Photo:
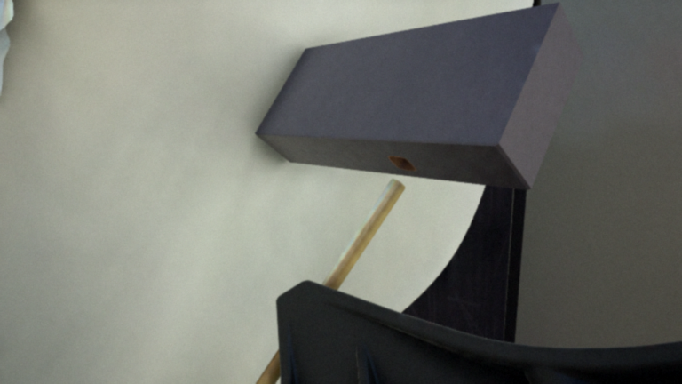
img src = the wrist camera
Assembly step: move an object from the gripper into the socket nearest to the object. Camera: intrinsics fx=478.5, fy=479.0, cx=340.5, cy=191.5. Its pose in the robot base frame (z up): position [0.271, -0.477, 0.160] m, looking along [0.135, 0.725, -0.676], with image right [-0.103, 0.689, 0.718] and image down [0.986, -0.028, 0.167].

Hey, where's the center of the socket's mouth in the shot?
[402, 163]
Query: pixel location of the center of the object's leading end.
[398, 183]
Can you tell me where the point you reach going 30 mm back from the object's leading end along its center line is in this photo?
[345, 263]
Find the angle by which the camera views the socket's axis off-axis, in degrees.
69 deg
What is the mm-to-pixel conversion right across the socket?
3.2
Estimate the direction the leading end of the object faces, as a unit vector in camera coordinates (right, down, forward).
[0.56, -0.81, 0.16]
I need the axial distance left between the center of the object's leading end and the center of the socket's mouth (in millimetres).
5.6 mm
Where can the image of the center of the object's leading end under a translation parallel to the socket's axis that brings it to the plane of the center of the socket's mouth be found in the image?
[406, 167]
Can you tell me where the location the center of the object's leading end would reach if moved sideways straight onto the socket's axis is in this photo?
[394, 178]
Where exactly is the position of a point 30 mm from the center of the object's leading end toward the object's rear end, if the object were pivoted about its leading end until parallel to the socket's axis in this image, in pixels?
[356, 269]
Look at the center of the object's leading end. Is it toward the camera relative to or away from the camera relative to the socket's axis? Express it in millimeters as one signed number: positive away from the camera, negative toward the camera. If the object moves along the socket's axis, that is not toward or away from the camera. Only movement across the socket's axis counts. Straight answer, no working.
+1.9
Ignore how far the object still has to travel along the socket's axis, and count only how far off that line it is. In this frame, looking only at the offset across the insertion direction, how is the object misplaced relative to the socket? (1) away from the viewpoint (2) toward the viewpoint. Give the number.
1
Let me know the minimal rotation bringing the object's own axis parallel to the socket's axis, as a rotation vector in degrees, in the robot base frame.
[-5, -8, 1]
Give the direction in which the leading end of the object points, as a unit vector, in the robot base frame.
[-0.84, 0.52, 0.16]
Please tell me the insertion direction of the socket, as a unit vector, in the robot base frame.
[-0.85, 0.52, 0.00]
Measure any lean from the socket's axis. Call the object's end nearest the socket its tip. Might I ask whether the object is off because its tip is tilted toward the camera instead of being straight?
Yes
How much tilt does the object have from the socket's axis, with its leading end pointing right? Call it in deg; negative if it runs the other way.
+7
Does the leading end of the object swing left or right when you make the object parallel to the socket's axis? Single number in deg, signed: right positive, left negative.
-7
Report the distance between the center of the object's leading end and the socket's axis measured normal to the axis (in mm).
2.5 mm
